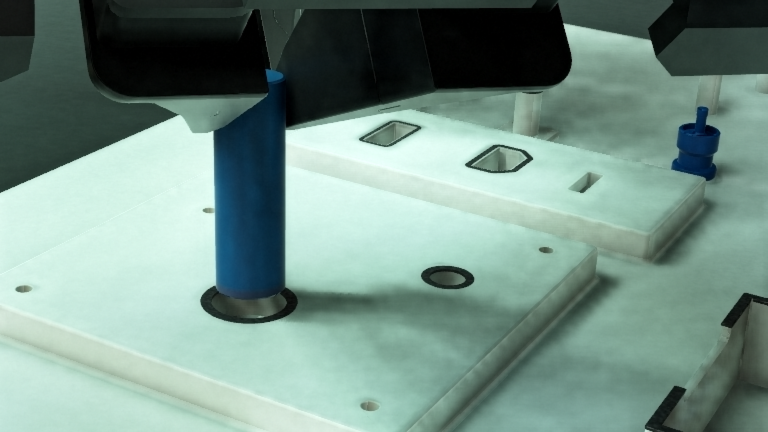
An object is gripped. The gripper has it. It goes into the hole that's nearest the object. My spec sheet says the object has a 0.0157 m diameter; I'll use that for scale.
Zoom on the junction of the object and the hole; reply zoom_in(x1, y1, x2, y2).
zoom_in(50, 40, 390, 380)
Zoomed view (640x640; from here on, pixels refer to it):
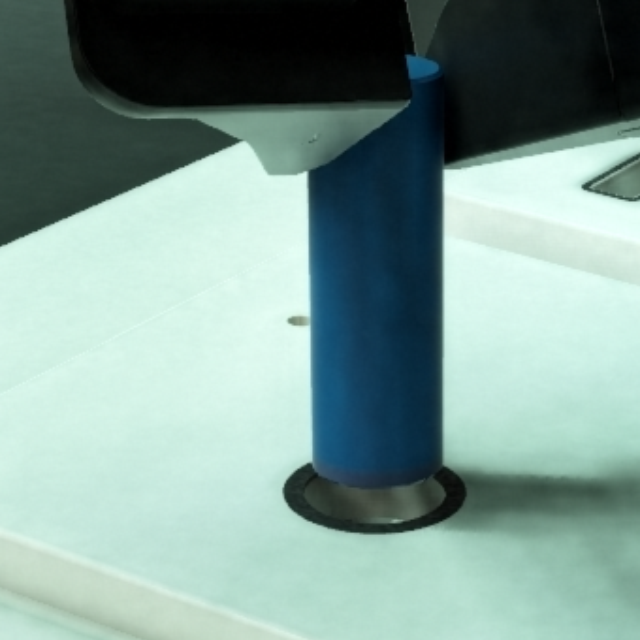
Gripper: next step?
Tilt the object's top 5.0 degrees toward the camera, pivoting on its leading end. Then slide it straight in.
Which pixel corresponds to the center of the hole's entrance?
(374, 490)
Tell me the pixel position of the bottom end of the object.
(377, 466)
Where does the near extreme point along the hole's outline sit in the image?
(374, 524)
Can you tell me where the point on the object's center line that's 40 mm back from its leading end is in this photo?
(375, 143)
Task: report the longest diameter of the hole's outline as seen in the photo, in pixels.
142 px
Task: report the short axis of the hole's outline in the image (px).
64 px
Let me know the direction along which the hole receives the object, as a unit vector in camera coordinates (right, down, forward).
[-0.05, 0.92, 0.40]
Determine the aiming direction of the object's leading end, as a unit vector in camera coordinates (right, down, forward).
[-0.02, 0.95, 0.32]
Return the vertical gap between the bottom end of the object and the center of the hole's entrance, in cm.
0.33 cm
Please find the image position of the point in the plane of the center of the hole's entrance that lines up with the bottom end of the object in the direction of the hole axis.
(377, 491)
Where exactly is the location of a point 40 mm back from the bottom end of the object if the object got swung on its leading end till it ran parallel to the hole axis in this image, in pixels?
(383, 152)
